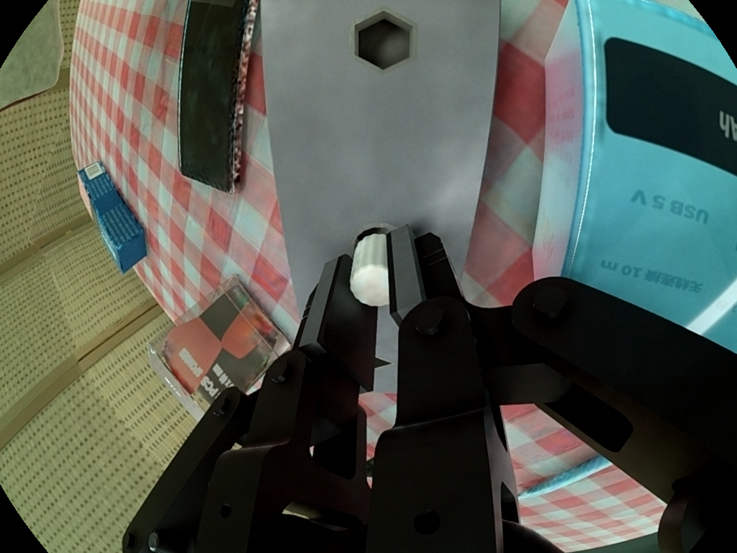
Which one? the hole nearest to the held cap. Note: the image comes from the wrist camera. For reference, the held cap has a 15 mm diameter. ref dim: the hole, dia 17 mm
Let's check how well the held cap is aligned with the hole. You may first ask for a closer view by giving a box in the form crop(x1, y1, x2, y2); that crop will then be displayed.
crop(340, 220, 440, 320)
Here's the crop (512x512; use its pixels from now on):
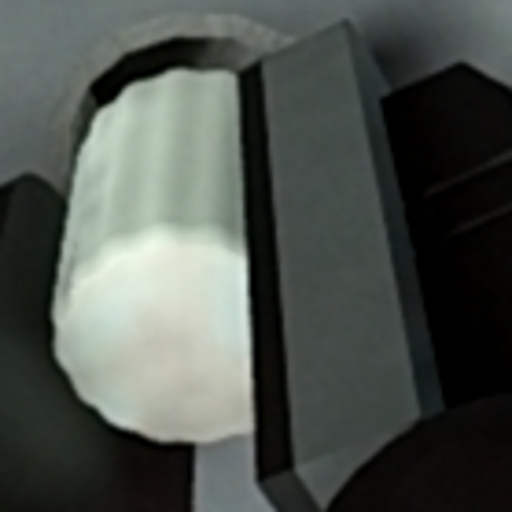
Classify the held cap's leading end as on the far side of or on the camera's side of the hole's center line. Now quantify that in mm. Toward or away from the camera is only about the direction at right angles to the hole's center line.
Camera's side, 0.3 mm
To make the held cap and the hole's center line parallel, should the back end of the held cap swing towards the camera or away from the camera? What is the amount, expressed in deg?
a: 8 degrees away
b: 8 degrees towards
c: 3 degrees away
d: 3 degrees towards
c
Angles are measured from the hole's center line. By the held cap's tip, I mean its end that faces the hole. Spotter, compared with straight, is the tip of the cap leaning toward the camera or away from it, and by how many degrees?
Away from the camera, 3°
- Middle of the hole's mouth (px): (200, 151)
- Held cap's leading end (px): (198, 170)
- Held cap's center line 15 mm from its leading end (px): (188, 308)
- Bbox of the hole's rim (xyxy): [70, 35, 332, 257]
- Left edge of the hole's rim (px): (68, 144)
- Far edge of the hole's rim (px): (194, 257)
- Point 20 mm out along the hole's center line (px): (189, 353)
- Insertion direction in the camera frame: [0.06, -0.62, 0.78]
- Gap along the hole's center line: 2.6 mm
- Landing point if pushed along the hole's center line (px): (199, 148)
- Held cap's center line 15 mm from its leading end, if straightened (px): (189, 321)
